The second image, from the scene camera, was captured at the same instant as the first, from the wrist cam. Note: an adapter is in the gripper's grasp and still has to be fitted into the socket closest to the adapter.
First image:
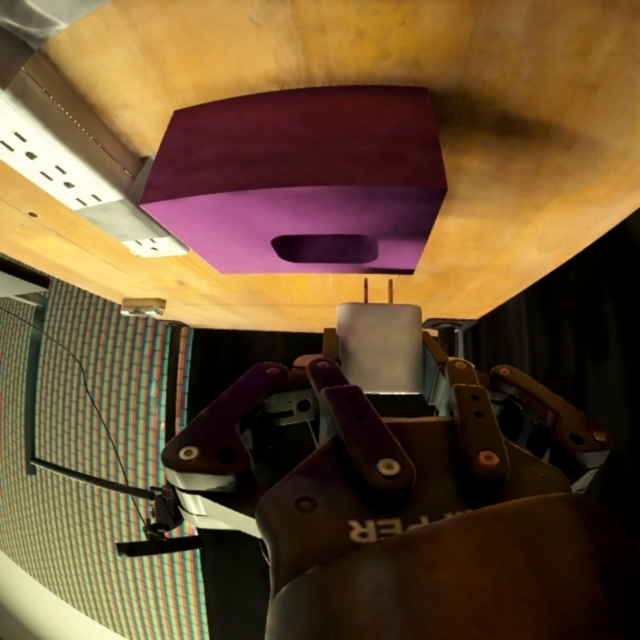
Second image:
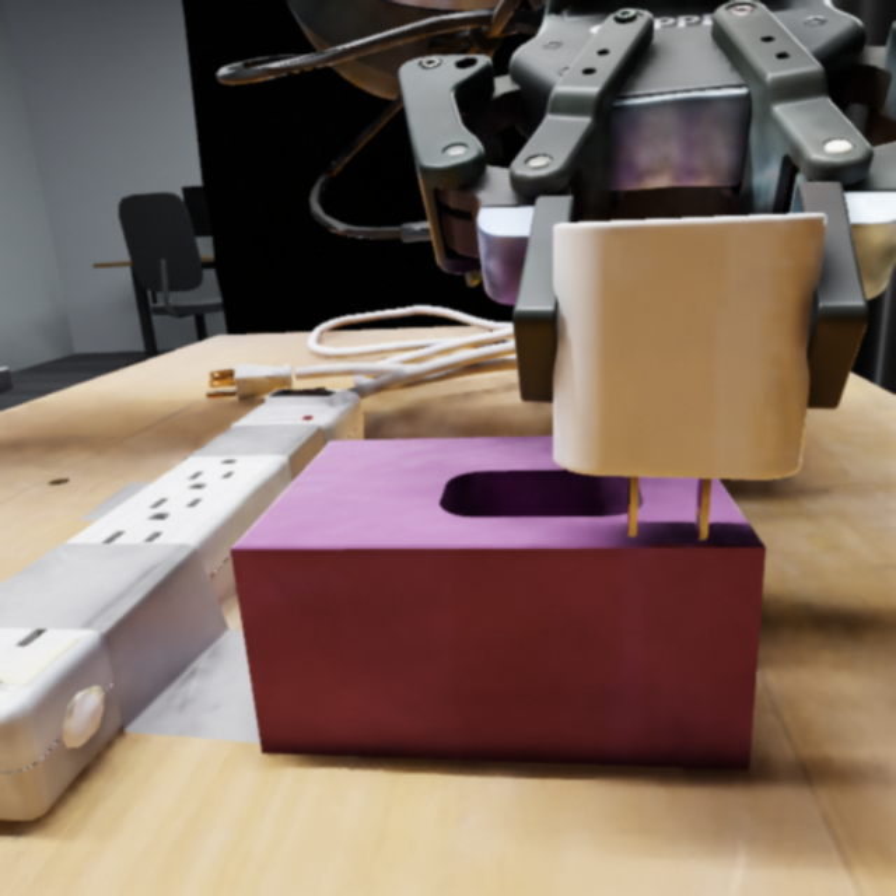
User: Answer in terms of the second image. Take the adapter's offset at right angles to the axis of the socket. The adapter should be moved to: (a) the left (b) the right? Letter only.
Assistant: a
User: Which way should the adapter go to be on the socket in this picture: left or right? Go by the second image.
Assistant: left
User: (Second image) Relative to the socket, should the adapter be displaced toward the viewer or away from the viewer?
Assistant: Away from the viewer
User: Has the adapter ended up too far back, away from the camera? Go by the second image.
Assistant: No
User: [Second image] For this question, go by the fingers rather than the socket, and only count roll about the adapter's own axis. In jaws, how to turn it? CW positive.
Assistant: +3°
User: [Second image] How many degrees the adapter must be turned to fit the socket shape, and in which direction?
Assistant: 5° counterclockwise
